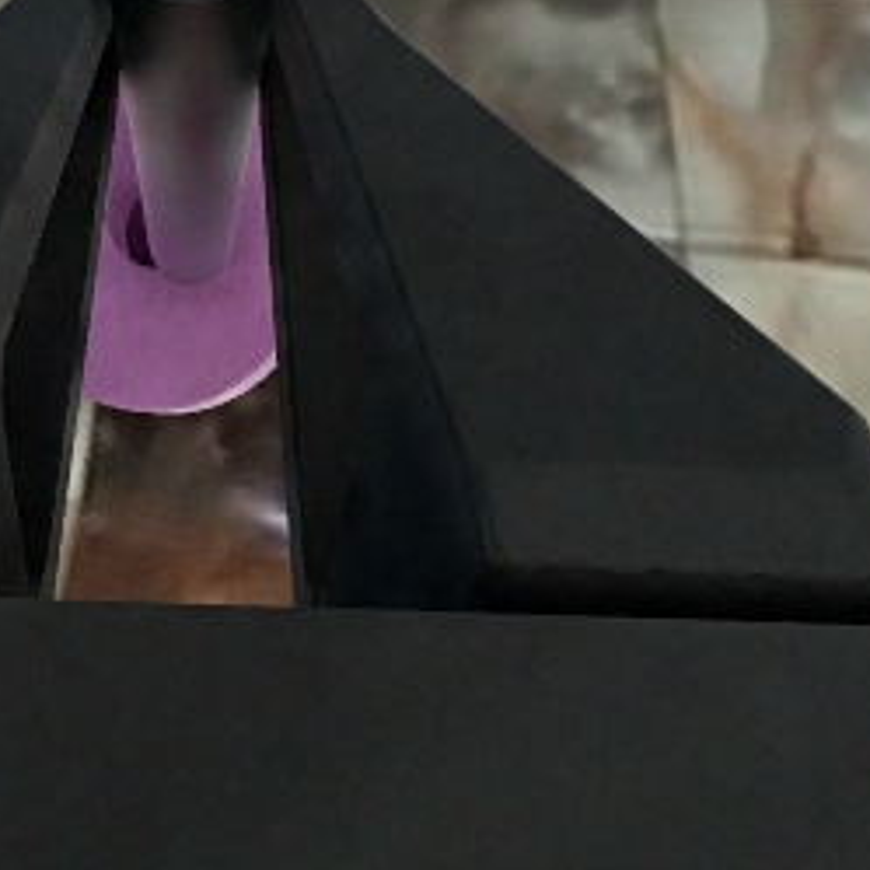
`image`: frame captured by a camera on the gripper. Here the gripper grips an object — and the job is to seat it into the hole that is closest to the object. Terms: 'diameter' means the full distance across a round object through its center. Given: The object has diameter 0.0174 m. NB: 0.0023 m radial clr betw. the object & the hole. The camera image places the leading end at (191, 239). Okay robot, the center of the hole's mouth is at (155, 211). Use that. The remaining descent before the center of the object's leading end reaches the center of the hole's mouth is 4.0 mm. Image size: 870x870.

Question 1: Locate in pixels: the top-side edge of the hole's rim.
(156, 157)

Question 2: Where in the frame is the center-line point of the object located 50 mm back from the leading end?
(191, 177)

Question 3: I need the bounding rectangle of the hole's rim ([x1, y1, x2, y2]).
[105, 157, 205, 268]

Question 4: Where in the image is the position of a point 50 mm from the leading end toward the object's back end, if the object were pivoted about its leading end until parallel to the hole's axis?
(155, 192)

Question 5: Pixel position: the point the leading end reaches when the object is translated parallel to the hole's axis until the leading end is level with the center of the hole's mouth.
(193, 242)

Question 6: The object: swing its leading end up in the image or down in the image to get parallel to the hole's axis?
Up

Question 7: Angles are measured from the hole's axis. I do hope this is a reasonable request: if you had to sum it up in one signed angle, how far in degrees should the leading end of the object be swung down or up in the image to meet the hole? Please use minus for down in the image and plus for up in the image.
+3°

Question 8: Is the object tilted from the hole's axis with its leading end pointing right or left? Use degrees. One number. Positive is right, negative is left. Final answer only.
-7

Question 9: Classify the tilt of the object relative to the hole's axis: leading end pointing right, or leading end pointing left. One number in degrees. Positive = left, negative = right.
7

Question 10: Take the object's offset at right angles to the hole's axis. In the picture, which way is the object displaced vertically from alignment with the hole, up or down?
Down

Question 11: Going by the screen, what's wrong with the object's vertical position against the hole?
It's low

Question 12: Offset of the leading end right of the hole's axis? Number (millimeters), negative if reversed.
8.4

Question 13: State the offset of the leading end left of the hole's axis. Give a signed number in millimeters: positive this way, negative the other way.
-8.4
